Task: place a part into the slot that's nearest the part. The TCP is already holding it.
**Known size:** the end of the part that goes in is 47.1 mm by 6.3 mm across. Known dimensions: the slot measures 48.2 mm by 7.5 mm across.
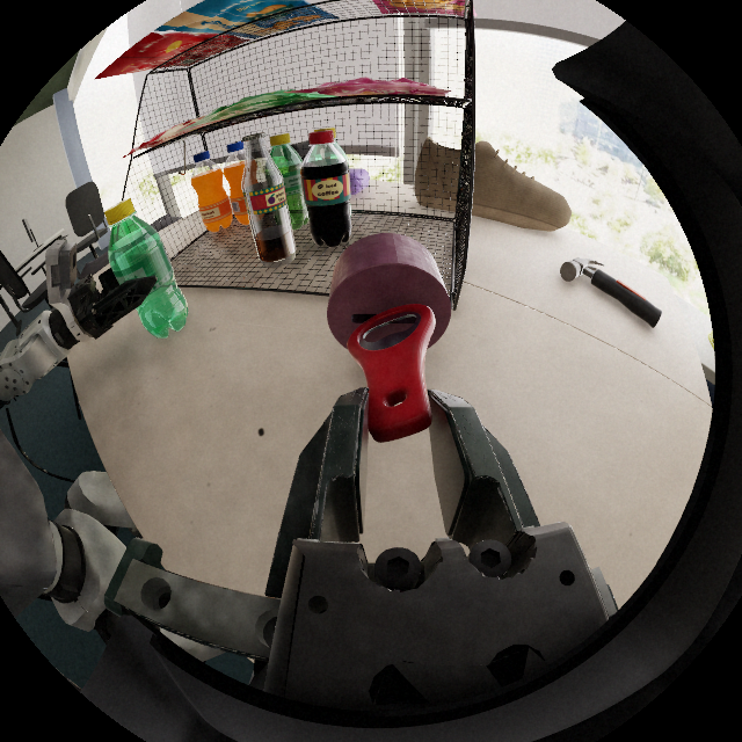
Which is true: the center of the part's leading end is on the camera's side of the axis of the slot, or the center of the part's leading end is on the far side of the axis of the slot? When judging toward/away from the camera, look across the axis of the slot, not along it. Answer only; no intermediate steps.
camera's side

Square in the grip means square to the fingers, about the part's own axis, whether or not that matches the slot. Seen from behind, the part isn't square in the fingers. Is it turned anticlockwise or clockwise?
anticlockwise

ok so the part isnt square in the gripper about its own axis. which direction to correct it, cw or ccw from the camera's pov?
cw

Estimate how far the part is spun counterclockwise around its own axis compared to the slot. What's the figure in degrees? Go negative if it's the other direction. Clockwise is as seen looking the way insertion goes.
24.6

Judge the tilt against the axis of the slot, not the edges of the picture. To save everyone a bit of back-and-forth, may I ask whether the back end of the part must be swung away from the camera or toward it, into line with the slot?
Away

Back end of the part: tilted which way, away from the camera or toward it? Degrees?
Toward the camera, 16.7°

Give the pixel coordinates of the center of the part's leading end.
(388, 313)

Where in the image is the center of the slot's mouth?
(389, 318)

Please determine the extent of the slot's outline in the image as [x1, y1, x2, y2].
[351, 313, 428, 323]

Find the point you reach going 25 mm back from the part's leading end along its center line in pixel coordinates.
(390, 331)

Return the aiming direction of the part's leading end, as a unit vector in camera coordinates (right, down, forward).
[0.01, -0.54, 0.84]

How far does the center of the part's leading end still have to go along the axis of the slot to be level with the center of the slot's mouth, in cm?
0.8 cm

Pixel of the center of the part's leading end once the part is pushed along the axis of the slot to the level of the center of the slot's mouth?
(387, 305)

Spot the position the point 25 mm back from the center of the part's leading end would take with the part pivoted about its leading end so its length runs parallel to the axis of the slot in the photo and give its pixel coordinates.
(391, 342)
